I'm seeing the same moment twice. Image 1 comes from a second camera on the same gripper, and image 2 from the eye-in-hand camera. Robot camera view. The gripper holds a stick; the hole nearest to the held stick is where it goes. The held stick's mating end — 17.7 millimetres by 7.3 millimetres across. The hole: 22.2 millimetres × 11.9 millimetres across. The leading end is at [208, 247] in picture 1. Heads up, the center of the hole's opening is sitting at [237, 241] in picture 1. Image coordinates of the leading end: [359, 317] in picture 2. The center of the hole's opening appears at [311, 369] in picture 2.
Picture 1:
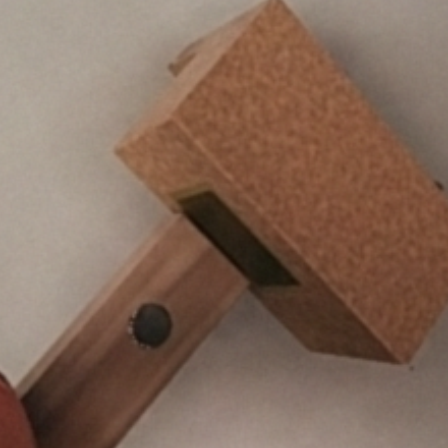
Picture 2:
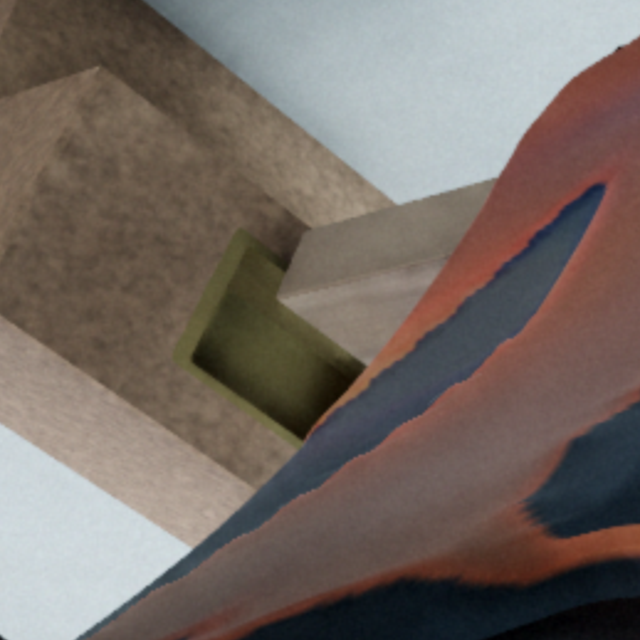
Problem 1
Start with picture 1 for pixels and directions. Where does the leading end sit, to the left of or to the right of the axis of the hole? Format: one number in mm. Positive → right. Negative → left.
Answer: -3.2
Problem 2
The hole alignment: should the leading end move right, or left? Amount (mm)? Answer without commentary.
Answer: right, 3.2 mm
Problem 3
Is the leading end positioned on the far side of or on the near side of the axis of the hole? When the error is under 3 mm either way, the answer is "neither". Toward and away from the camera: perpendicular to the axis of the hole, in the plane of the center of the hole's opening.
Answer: far side
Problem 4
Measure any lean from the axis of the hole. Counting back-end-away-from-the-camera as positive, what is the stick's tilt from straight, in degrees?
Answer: 5 degrees
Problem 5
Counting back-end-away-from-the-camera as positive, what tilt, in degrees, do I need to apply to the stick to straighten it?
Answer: -5 degrees
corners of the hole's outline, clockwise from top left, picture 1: [176, 200], [211, 189], [302, 285], [260, 286]
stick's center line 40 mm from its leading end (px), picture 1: [56, 427]
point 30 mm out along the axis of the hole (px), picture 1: [127, 383]
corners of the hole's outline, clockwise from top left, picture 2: [248, 244], [423, 377], [372, 490], [188, 360]
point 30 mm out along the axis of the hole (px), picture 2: [530, 352]
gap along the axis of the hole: 1.9 mm
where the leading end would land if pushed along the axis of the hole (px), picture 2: [347, 319]
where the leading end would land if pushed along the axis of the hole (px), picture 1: [214, 239]
